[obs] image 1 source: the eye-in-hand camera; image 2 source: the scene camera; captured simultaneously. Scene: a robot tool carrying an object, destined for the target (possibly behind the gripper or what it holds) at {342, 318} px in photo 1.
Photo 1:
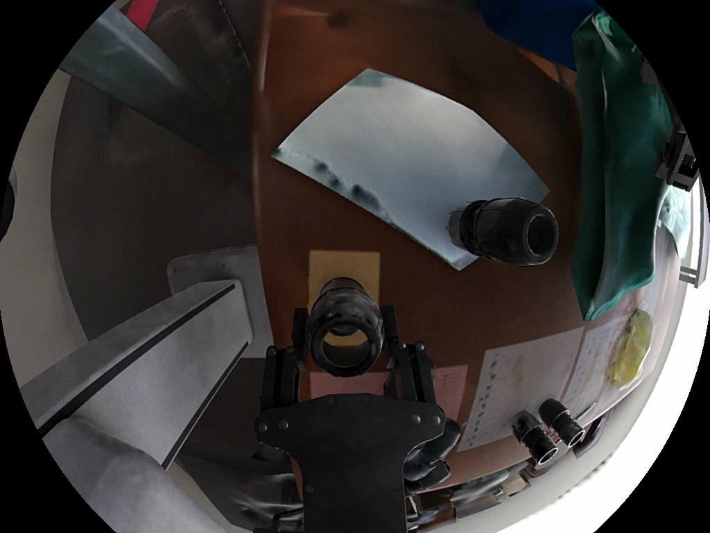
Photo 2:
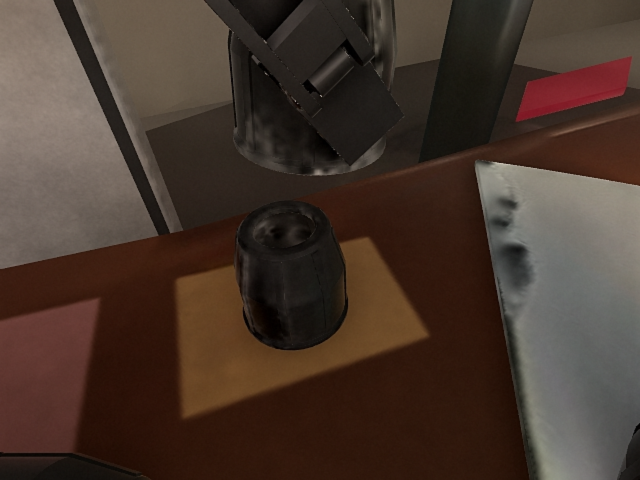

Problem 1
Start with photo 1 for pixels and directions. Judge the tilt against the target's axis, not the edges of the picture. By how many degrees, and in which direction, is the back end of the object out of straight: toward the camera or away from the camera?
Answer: 6°, toward the camera
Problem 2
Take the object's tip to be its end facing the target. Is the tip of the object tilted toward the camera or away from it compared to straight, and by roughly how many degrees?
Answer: Away from the camera, 6°
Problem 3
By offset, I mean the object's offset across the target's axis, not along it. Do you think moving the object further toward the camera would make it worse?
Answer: Yes
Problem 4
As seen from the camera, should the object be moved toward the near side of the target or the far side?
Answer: far
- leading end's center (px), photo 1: [345, 320]
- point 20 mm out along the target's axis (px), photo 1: [342, 328]
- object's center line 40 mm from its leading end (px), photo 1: [345, 343]
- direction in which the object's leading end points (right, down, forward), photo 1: [-0.04, -0.08, 1.00]
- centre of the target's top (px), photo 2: [283, 225]
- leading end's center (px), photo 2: [310, 138]
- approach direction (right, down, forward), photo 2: [0.06, 0.75, 0.65]
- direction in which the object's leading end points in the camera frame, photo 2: [-0.05, 0.77, 0.63]
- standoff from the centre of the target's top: 32.7 mm
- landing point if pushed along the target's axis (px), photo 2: [316, 221]
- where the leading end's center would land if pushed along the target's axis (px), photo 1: [345, 304]
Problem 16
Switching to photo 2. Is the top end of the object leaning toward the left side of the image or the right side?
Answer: Right side
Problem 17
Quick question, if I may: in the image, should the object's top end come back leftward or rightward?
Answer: It should come back 6° leftward.
